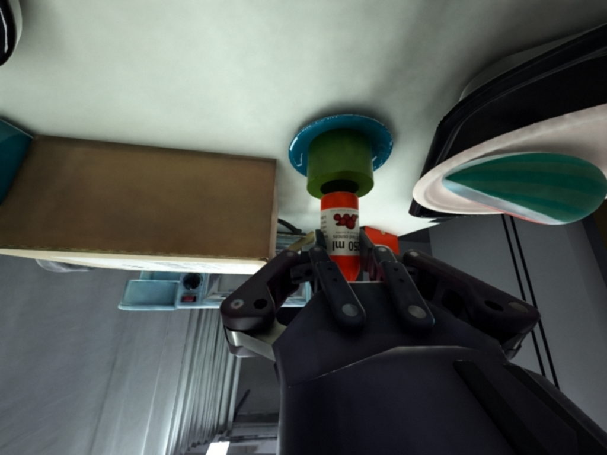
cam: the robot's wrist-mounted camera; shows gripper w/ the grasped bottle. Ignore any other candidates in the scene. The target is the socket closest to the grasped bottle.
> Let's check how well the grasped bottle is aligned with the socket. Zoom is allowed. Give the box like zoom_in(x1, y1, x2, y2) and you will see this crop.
zoom_in(280, 120, 430, 270)
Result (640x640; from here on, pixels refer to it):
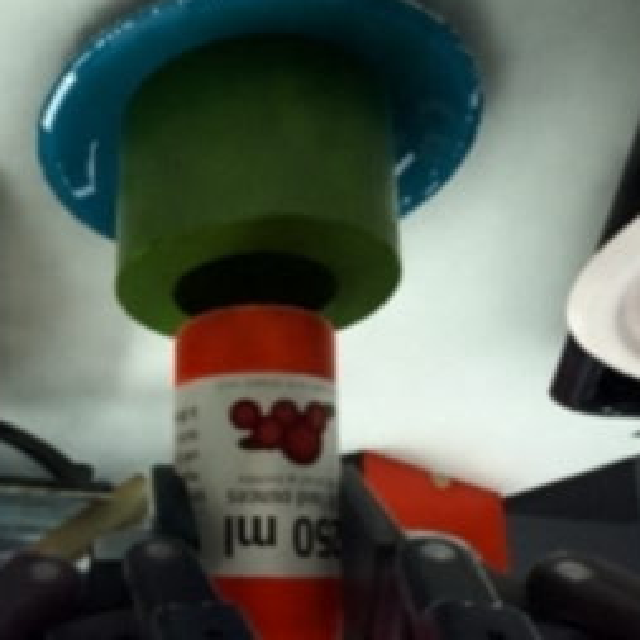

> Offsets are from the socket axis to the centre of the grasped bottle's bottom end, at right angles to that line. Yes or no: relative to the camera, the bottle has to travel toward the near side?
No

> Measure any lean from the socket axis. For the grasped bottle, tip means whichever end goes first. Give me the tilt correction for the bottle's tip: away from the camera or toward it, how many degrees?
Away from the camera, 7°

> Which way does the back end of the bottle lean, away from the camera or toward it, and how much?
Away from the camera, 7 degrees.
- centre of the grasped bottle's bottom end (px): (253, 325)
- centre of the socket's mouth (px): (253, 293)
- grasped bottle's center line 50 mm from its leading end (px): (255, 560)
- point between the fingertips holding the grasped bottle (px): (247, 505)
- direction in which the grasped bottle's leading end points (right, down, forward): [0.02, -0.99, 0.13]
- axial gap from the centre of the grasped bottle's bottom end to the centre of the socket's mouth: 0.9 cm
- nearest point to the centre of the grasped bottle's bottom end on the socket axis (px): (254, 330)
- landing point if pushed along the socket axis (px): (253, 288)
